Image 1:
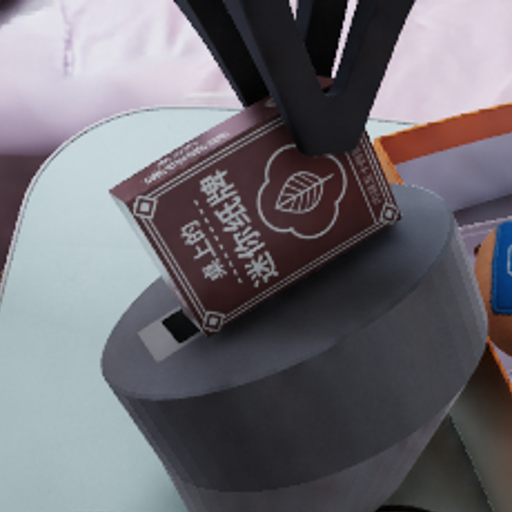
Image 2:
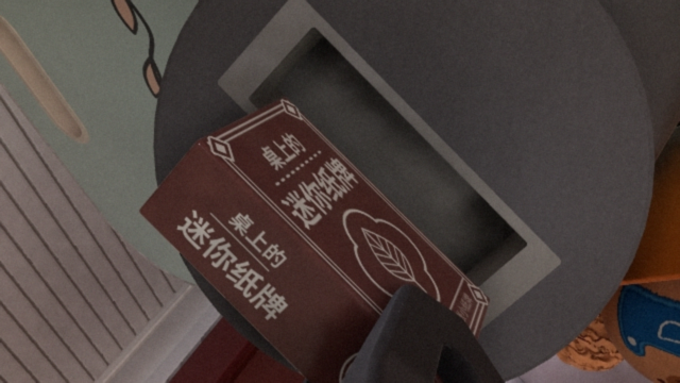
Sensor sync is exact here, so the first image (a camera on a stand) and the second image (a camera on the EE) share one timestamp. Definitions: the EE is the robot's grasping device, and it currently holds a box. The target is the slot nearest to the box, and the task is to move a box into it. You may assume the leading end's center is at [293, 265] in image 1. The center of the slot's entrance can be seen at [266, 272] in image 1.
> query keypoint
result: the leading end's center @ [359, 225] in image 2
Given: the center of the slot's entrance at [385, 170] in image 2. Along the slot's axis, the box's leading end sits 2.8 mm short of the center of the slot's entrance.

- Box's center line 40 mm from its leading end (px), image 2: [295, 300]
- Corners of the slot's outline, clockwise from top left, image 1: [160, 321], [342, 212], [378, 225], [179, 344]
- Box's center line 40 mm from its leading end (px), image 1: [225, 134]
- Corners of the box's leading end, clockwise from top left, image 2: [285, 94], [491, 299], [430, 350], [233, 154]
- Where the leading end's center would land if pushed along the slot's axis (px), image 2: [362, 221]
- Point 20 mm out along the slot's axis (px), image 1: [234, 212]
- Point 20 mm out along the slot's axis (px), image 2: [365, 192]

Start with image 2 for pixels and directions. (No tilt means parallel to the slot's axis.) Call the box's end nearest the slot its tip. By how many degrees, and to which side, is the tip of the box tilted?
3° to the right

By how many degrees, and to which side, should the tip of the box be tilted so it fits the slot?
3° to the left

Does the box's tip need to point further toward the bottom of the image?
Yes

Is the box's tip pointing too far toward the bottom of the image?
No

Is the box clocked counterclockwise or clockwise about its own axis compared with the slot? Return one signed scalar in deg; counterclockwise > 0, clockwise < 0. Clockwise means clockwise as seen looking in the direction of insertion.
1
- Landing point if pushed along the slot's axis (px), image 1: [297, 274]

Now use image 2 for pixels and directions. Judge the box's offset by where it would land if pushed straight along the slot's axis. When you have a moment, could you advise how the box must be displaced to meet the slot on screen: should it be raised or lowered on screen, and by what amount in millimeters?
Raised, 12 mm

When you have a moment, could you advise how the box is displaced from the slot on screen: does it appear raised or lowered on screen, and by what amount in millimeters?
Lowered, 12 mm
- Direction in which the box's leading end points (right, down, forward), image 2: [0.30, -0.29, 0.91]

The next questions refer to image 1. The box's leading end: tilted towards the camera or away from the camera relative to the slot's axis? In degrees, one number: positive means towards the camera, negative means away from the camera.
-4

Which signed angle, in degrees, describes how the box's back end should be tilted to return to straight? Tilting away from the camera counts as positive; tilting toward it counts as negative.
+4°

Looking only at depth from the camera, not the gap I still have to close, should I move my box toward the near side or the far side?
Toward the far side.

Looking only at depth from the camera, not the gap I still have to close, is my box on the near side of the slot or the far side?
It's on the near side.
